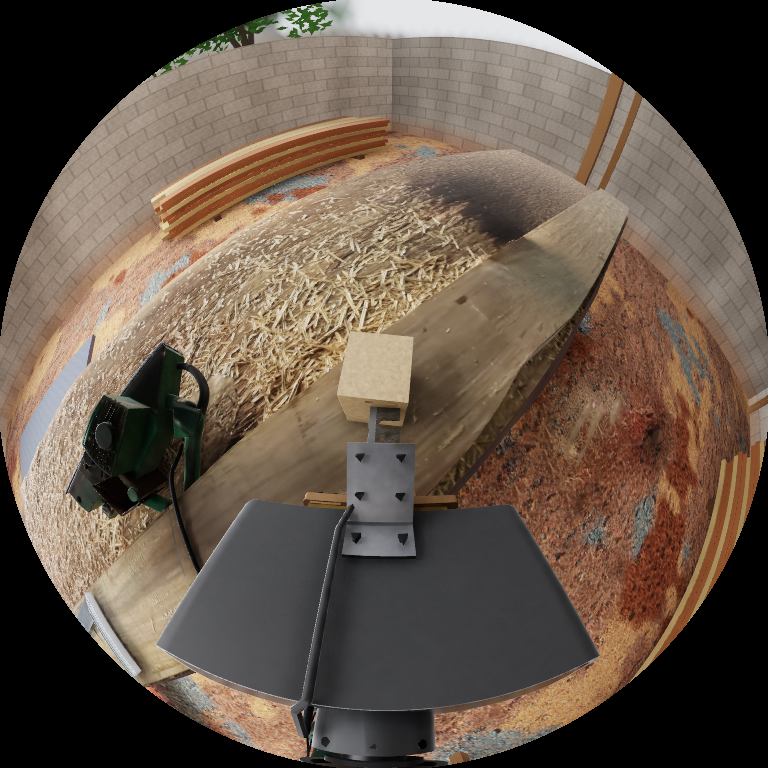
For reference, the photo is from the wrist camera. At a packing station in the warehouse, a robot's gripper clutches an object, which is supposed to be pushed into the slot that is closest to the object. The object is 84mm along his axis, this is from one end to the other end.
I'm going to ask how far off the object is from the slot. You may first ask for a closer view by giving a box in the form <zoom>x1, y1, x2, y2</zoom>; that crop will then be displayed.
<zoom>320, 370, 420, 470</zoom>
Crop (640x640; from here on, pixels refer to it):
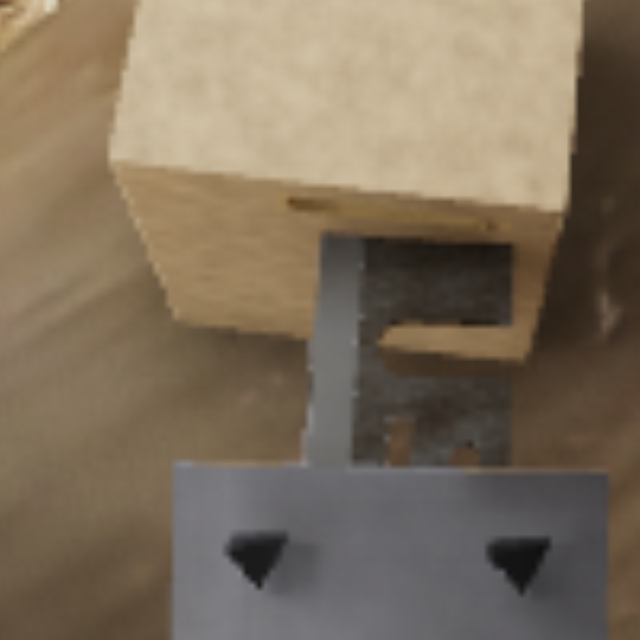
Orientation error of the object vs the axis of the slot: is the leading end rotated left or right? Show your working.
Leading end at x=417, y=240
20 mm back along its center line: x=410, y=391
If it were straight, that would be at x=398, y=392
The difference has a component of 10.8 px right
At about 8.16 px/mm, that's 10.8 / 8.16 = 1.3 mm
Its rear end leans asin(1.3 / 20) = 4° that way, so its leading end points left
=> left
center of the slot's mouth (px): x=392, y=214
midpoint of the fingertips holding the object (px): x=397, y=610
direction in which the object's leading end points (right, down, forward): [0.05, -0.89, 0.46]
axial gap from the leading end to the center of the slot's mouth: 2.4 mm
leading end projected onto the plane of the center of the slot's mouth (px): x=419, y=223
